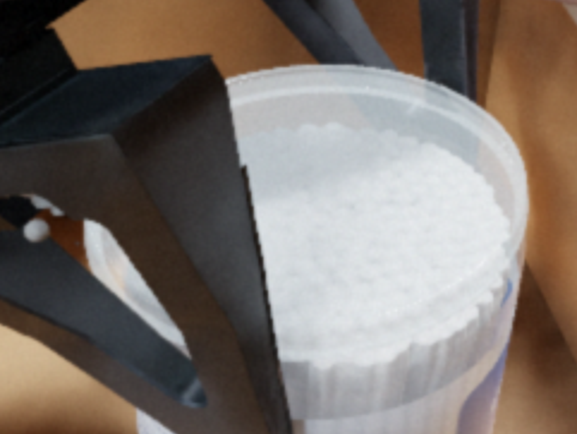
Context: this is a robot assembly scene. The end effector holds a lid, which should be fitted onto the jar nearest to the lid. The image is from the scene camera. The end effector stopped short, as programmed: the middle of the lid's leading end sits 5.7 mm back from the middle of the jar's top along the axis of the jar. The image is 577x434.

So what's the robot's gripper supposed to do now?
Swing the lid's top 4.0° right, pivoting on its leading end. Shift the lid 3 mm right. Then push it straight on.
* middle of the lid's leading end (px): [319, 203]
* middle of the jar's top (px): [335, 229]
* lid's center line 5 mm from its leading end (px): [318, 183]
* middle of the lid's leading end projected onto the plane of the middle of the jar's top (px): [318, 224]
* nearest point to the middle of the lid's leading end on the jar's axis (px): [336, 208]
